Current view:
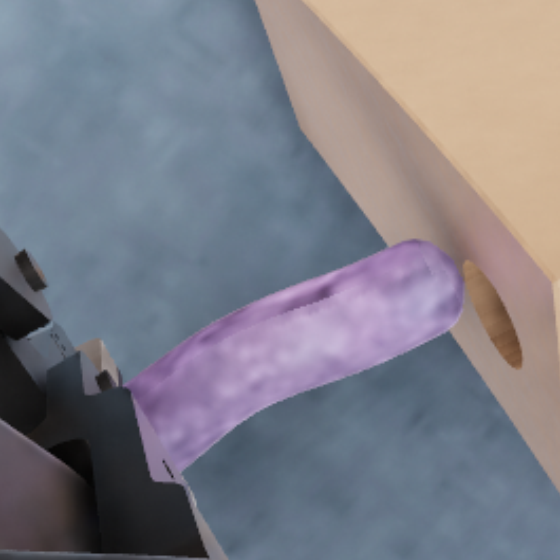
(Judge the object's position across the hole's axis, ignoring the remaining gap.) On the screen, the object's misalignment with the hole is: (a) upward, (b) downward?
(a) upward

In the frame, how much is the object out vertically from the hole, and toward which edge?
8 mm, toward the top edge

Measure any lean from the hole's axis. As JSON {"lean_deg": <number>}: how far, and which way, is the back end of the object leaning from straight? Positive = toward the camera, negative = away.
{"lean_deg": -11}

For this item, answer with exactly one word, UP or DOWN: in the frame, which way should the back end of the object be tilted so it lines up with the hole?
DOWN

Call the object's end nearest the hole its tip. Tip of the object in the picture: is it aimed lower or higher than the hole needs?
lower

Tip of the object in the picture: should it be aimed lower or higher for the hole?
higher
